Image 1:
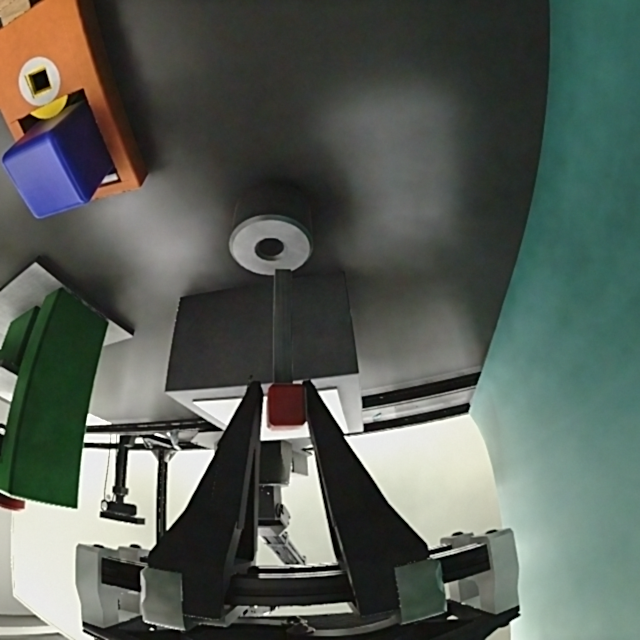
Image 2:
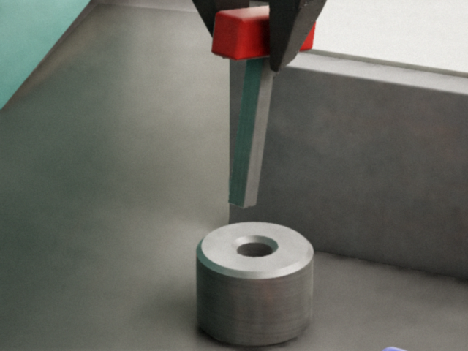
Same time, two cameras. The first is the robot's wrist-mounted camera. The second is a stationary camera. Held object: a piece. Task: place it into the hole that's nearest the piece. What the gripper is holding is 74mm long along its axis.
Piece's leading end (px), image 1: [282, 272]
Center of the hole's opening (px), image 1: [271, 249]
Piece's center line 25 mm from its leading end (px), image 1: [282, 320]
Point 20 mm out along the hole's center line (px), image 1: [270, 279]
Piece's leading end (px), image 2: [241, 204]
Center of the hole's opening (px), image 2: [254, 246]
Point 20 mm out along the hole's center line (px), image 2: [255, 198]
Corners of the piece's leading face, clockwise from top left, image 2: [226, 202], [240, 199], [256, 205], [243, 209]
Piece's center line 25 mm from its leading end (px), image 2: [250, 139]
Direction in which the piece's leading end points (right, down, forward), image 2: [-0.13, 0.95, 0.28]
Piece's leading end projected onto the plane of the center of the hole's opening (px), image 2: [241, 241]
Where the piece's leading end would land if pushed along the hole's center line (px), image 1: [282, 249]

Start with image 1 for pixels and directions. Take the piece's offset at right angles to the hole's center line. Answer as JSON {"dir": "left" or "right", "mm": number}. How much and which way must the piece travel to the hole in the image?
{"dir": "left", "mm": 6.0}

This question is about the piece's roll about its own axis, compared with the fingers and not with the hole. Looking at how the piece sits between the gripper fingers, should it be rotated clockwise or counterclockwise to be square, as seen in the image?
Counterclockwise

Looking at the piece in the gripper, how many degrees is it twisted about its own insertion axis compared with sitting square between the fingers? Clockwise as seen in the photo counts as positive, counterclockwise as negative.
7°

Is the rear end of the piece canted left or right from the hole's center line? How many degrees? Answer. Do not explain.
0°

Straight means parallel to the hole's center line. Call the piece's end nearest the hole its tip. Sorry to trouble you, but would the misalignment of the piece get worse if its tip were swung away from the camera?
No

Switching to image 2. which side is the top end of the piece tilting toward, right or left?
right

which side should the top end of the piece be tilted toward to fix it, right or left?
left
